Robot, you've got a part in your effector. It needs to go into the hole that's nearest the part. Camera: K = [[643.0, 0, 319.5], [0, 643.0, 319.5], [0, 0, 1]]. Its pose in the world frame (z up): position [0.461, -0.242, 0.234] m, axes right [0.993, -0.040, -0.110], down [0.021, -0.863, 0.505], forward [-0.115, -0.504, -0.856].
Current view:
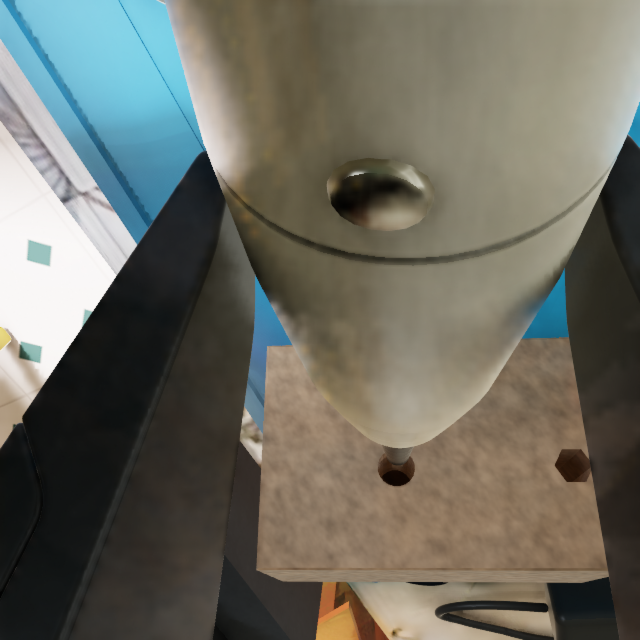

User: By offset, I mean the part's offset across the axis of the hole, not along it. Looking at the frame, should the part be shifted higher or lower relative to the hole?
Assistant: Higher
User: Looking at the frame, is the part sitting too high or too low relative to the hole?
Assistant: Too low
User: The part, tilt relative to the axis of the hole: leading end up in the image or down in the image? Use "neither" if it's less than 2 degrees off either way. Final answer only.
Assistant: neither
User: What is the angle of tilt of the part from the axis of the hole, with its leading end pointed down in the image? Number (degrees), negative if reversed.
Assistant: 0
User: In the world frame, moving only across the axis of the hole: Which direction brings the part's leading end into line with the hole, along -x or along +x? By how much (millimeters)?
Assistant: 0 mm
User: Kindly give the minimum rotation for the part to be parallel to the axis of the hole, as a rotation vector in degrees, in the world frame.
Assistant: [0, 0, 0]
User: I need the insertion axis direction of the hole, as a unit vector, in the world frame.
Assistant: [0.00, -0.83, -0.56]
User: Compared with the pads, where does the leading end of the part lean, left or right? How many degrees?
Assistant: left, 1 degree
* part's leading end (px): [397, 453]
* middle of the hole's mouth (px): [396, 467]
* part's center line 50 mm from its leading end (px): [399, 395]
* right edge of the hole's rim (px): [415, 467]
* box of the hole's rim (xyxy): [377, 449, 414, 486]
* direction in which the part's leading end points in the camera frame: [0.10, 0.42, 0.90]
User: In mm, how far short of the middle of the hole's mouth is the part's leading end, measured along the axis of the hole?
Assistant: Can't tell exactly when looking along the axis: roughly 15 to 36 mm. A side view would help.
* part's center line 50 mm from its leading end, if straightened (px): [401, 393]
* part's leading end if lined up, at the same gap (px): [397, 445]
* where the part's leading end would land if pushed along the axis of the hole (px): [396, 474]
